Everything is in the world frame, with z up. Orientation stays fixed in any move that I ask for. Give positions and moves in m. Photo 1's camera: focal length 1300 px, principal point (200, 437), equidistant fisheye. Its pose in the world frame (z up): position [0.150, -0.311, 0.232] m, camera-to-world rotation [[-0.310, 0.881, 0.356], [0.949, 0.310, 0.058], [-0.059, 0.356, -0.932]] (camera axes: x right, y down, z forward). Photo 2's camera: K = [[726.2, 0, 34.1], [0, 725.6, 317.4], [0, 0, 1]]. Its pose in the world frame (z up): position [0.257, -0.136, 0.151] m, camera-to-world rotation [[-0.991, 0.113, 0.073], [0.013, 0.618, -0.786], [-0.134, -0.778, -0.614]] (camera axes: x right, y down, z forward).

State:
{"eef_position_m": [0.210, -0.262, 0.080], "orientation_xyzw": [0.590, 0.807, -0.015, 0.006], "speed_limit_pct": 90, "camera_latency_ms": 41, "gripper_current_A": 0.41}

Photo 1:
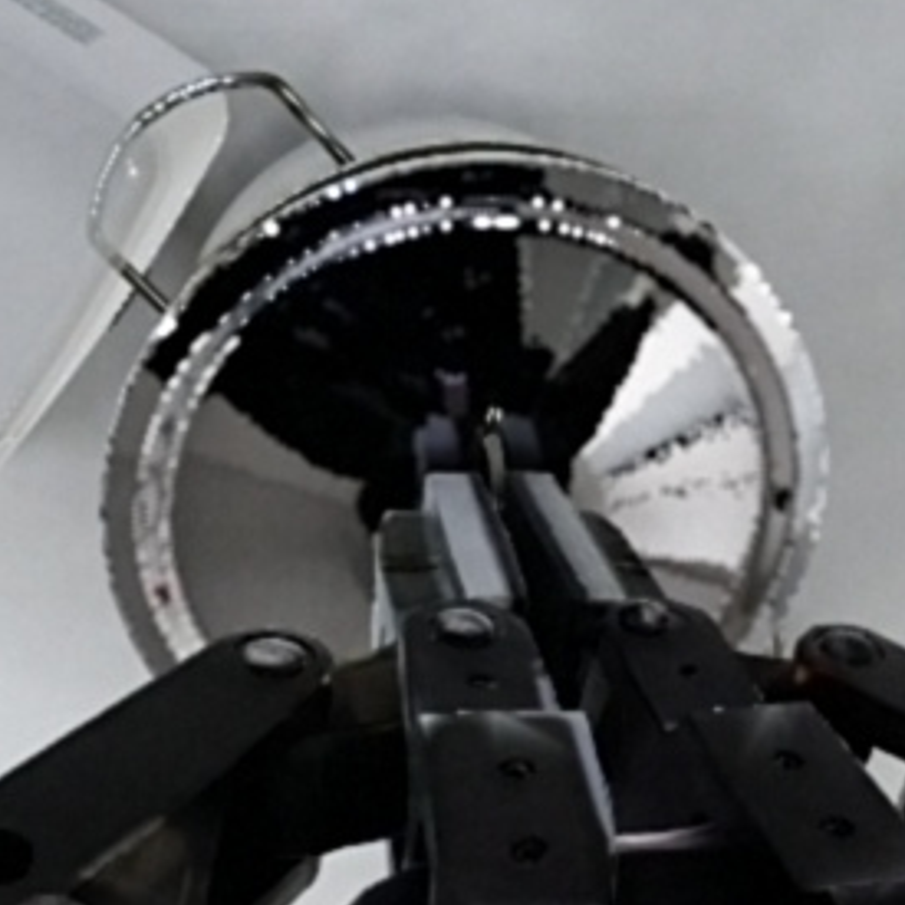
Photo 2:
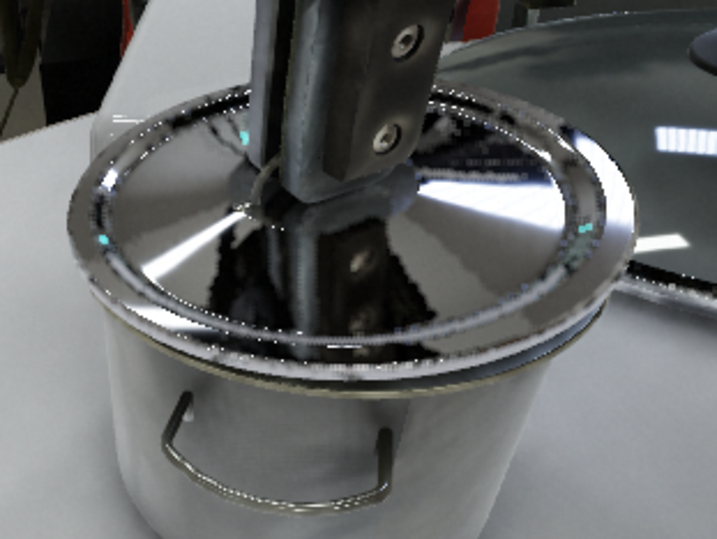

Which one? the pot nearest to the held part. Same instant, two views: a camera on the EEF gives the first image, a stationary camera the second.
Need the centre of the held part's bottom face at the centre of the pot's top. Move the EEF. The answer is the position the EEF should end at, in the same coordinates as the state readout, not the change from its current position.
[0.209, -0.262, 0.074]

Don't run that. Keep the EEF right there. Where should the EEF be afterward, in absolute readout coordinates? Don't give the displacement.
[0.210, -0.262, 0.080]
